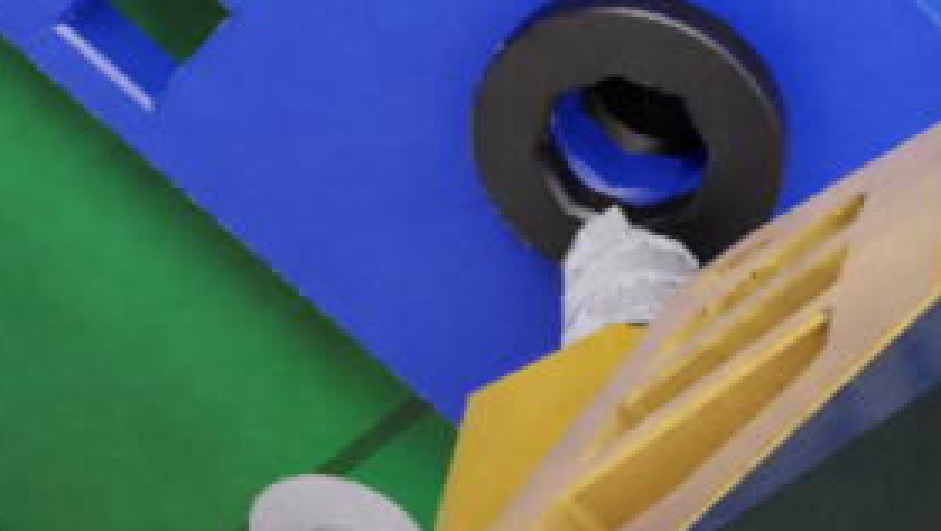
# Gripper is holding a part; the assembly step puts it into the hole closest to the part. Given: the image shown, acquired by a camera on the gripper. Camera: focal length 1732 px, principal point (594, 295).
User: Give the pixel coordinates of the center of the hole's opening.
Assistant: (623, 156)

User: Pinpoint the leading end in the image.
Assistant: (629, 260)

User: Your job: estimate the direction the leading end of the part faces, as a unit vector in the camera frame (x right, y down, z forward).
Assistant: [-0.01, -0.53, 0.85]

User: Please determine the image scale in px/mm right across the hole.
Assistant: 13.5

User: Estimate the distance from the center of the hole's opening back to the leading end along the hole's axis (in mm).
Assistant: 2.3

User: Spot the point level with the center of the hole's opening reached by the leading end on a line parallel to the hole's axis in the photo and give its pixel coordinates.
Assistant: (636, 243)

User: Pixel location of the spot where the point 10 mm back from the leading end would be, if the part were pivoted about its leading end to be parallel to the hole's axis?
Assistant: (599, 337)

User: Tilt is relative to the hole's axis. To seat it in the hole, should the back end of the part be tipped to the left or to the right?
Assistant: left

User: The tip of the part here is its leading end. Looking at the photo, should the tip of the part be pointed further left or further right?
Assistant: It should be pointed further right.

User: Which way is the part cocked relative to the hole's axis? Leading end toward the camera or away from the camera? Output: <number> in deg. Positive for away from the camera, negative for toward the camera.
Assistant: 8

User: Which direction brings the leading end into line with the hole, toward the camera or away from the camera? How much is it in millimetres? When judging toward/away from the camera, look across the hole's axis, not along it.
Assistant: 6.9 mm toward

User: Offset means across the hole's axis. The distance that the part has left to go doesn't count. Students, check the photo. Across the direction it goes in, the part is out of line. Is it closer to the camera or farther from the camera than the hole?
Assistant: Farther

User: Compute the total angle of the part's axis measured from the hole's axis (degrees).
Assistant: 15
